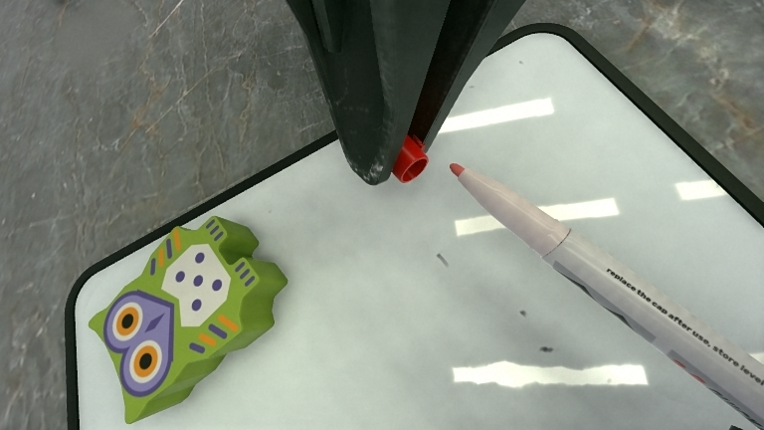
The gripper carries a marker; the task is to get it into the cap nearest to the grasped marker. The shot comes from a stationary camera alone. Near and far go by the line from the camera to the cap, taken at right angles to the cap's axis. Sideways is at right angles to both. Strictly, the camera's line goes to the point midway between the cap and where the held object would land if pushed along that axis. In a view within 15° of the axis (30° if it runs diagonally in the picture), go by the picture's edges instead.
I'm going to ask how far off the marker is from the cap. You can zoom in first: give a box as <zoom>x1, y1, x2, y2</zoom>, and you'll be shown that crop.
<zoom>350, 80, 540, 270</zoom>
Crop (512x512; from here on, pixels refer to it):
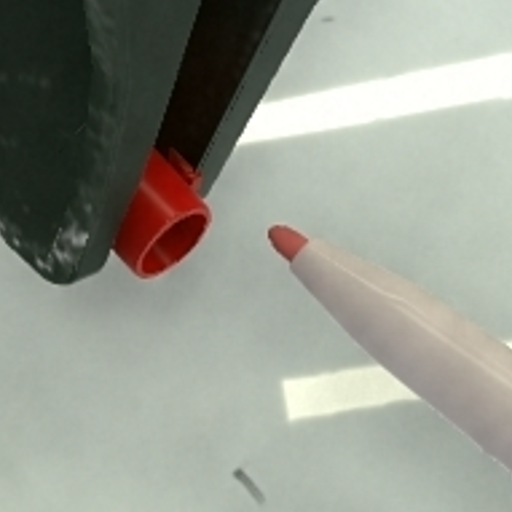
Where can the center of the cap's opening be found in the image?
(173, 244)
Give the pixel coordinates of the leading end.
(270, 229)
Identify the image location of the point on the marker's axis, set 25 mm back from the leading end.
(478, 384)
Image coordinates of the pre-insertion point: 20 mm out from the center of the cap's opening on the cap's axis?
(300, 385)
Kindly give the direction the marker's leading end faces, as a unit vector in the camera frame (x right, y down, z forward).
[-0.71, -0.64, 0.30]
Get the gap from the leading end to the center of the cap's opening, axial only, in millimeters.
5.4 mm
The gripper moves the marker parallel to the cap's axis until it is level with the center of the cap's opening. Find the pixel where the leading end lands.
(236, 194)
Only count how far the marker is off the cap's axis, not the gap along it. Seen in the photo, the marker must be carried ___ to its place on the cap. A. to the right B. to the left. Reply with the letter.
B
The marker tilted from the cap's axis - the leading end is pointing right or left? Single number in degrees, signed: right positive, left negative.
-8.6
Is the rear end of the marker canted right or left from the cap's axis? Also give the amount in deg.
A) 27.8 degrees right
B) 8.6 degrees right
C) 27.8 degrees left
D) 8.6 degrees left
B
